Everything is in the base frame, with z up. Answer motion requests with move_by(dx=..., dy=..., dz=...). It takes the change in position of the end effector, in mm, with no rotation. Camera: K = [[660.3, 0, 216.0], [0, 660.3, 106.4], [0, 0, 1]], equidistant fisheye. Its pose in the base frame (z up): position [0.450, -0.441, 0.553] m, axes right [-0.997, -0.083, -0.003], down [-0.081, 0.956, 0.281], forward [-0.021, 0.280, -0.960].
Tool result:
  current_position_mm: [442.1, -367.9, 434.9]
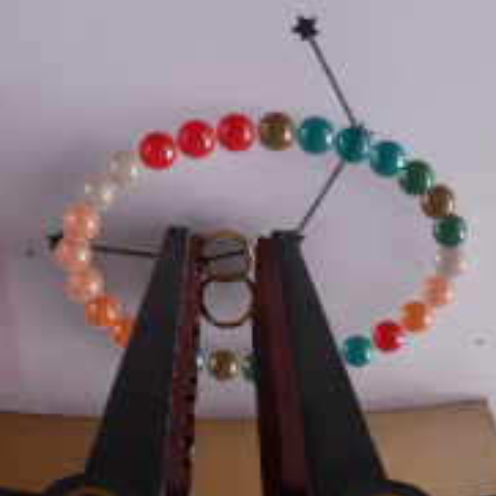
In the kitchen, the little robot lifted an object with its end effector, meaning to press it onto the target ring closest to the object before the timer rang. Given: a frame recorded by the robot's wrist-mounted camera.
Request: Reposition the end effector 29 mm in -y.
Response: move_by(dx=0.0, dy=-29.0, dz=0.0)
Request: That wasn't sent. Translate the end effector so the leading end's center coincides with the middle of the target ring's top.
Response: move_by(dx=0.5, dy=-6.5, dz=-4.9)
